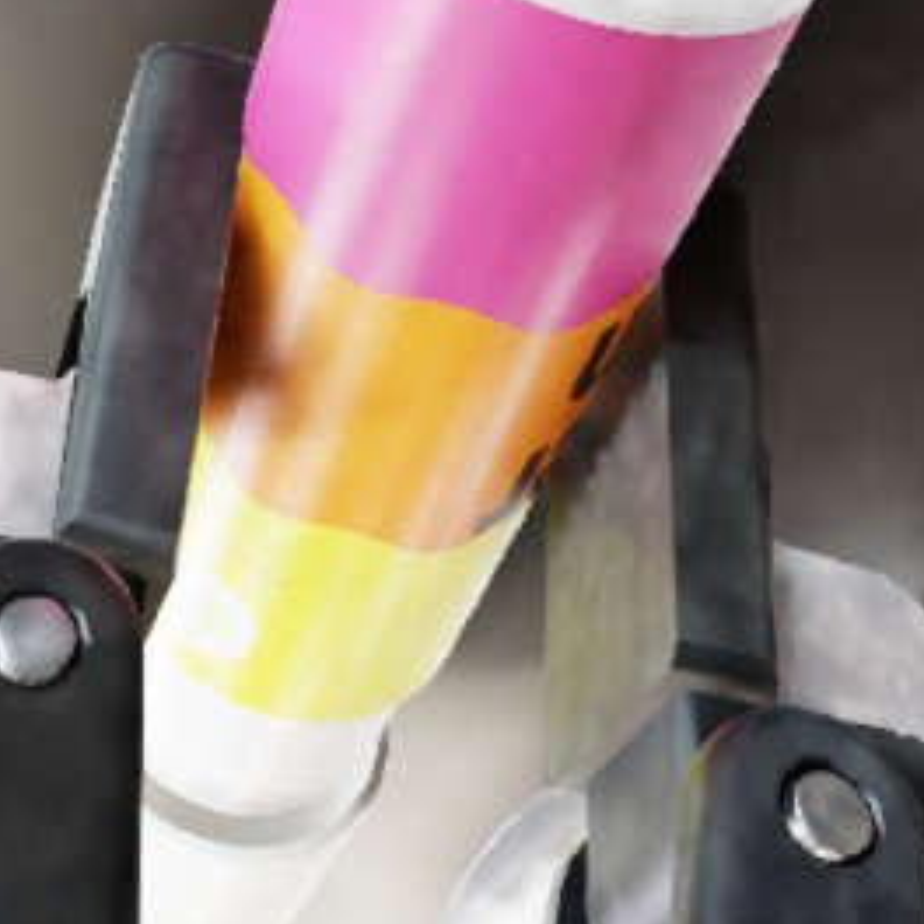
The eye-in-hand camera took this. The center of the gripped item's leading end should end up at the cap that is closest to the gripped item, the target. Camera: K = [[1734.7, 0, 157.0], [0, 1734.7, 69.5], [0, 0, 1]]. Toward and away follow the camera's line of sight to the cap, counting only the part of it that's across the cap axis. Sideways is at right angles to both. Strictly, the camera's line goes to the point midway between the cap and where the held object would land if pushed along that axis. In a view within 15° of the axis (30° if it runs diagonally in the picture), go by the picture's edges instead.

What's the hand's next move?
It's lined up and straight, so push it straight in.
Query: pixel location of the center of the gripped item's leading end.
(232, 689)
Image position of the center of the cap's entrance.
(231, 693)
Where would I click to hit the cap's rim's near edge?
(167, 824)
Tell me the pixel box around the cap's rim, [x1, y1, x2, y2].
[78, 558, 380, 847]
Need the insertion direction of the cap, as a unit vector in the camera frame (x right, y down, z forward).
[-0.23, 0.74, 0.63]
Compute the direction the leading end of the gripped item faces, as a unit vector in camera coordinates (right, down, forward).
[-0.20, 0.76, 0.62]
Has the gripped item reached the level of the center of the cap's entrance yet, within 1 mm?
Yes
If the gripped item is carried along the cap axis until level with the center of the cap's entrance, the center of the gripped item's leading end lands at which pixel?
(230, 693)
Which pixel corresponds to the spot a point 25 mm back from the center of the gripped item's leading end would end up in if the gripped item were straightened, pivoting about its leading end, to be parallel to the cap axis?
(311, 529)
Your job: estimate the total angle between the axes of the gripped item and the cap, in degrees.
1.7
